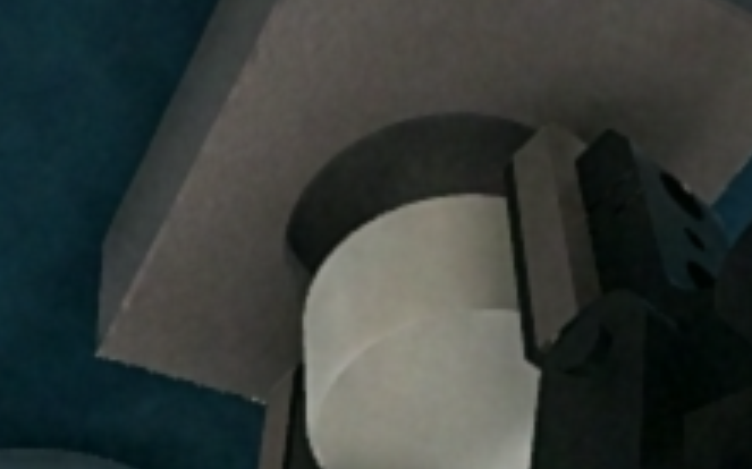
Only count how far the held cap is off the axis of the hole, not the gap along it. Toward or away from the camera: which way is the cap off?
Away from the camera
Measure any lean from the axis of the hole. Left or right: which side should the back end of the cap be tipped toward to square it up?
Right
